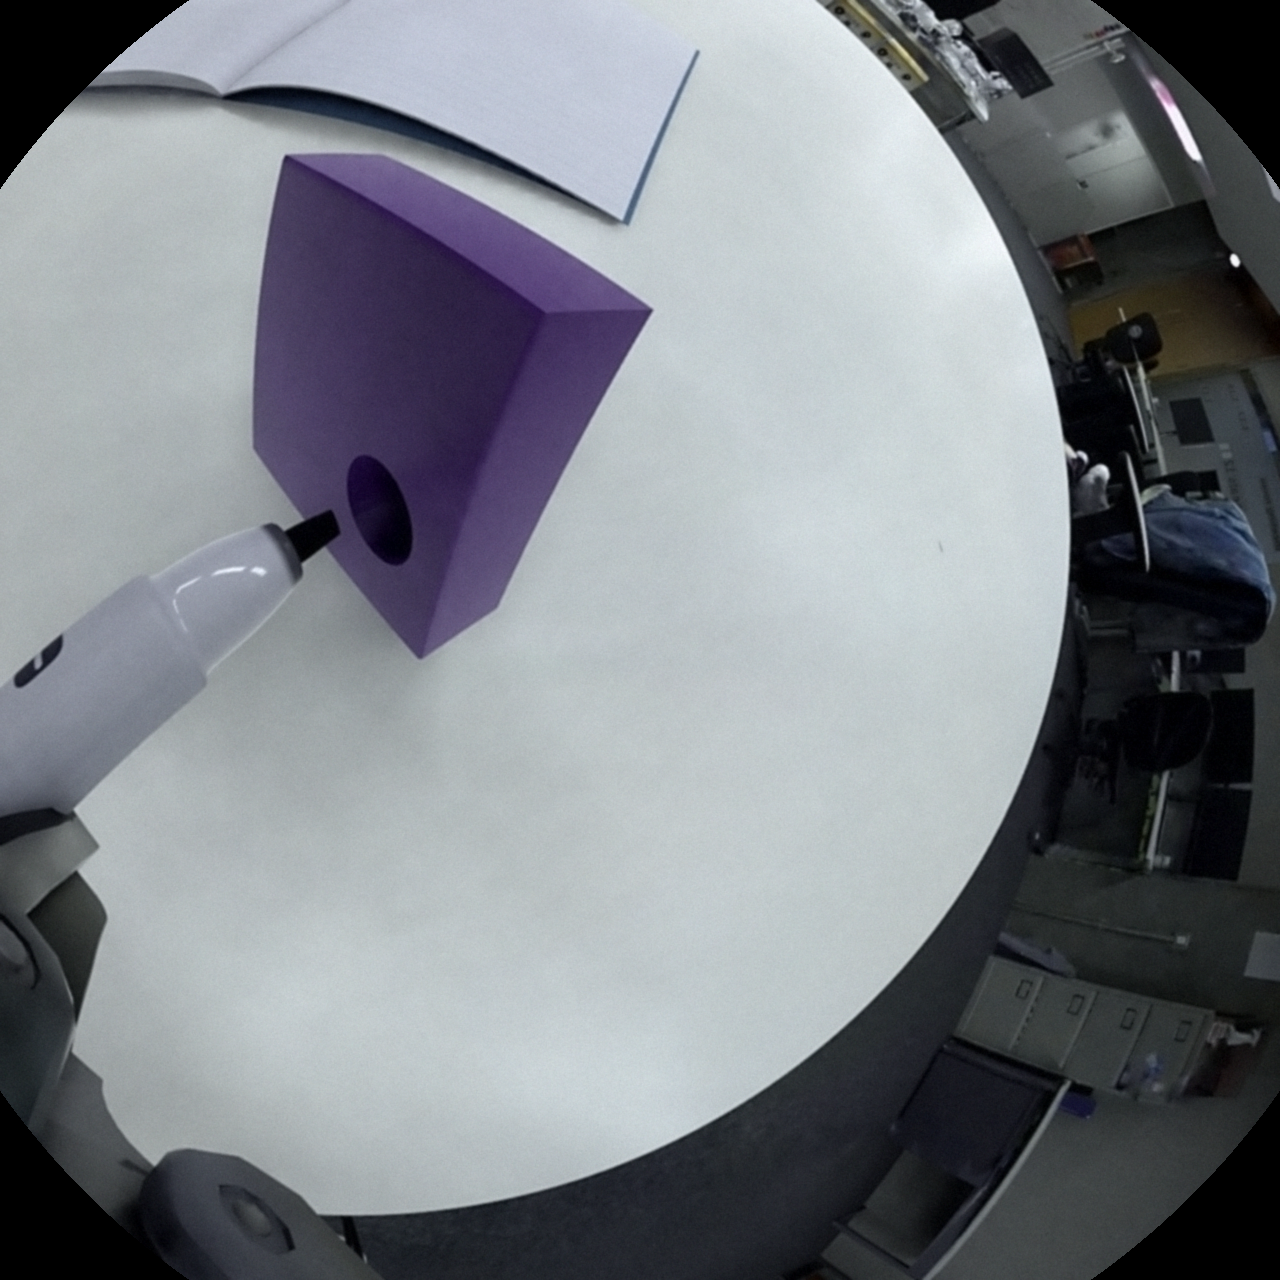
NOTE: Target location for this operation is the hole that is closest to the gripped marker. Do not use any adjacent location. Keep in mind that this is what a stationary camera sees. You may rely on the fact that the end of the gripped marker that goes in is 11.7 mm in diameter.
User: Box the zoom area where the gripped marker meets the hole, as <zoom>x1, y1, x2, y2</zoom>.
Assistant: <zoom>110, 260, 540, 690</zoom>
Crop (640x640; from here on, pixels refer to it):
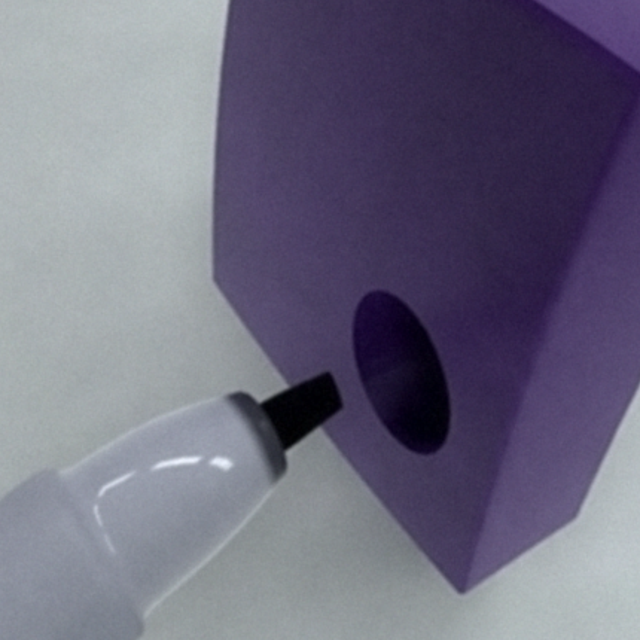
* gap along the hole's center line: 4.9 mm
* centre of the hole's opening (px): [397, 374]
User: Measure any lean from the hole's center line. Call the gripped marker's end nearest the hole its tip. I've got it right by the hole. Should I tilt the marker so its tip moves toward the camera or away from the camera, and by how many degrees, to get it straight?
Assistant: Tip away from the camera, 3°
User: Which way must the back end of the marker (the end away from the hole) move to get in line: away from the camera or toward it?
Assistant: Toward it
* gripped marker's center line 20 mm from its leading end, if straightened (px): [149, 484]
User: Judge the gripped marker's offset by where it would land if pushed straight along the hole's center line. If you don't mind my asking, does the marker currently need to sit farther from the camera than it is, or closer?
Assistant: closer
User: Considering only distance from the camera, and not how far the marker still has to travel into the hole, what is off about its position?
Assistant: It is too far from the camera
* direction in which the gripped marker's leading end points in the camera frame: [0.55, -0.56, 0.62]
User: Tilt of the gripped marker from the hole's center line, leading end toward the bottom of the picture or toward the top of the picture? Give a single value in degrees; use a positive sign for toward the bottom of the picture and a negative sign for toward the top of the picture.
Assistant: -5
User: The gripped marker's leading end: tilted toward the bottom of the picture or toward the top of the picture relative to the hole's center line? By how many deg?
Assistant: 5° up
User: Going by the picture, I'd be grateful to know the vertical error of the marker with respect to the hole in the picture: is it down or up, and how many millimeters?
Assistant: Up, 1.3 mm
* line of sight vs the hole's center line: 63°
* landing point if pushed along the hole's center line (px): [383, 366]
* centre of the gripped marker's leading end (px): [340, 385]
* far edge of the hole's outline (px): [364, 389]
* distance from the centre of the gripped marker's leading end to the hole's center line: 2.5 mm
